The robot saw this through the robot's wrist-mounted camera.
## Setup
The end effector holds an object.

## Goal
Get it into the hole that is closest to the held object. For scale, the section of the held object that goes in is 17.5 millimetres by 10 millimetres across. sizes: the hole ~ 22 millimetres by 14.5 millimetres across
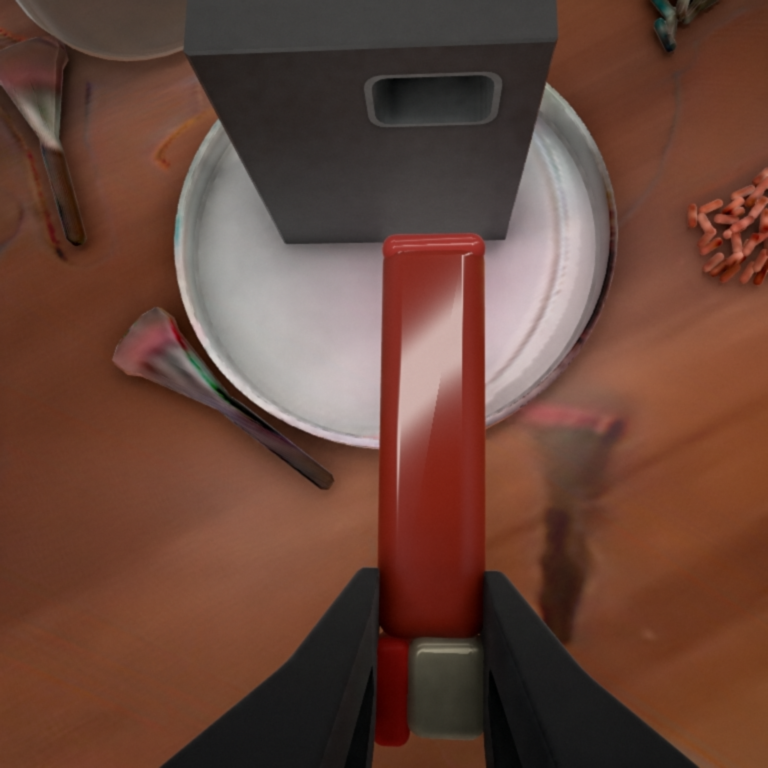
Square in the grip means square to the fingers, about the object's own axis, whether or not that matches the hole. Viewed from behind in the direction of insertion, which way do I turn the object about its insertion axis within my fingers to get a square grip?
Clockwise
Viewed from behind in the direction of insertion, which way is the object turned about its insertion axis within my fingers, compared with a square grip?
Anticlockwise
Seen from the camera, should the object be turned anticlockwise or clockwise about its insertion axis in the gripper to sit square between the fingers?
Clockwise
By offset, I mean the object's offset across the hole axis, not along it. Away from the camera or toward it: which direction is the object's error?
Toward the camera.
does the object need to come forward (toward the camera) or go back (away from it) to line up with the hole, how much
back, 2.4 mm
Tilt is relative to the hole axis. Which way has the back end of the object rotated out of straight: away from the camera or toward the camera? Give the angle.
Away from the camera, 3.1°
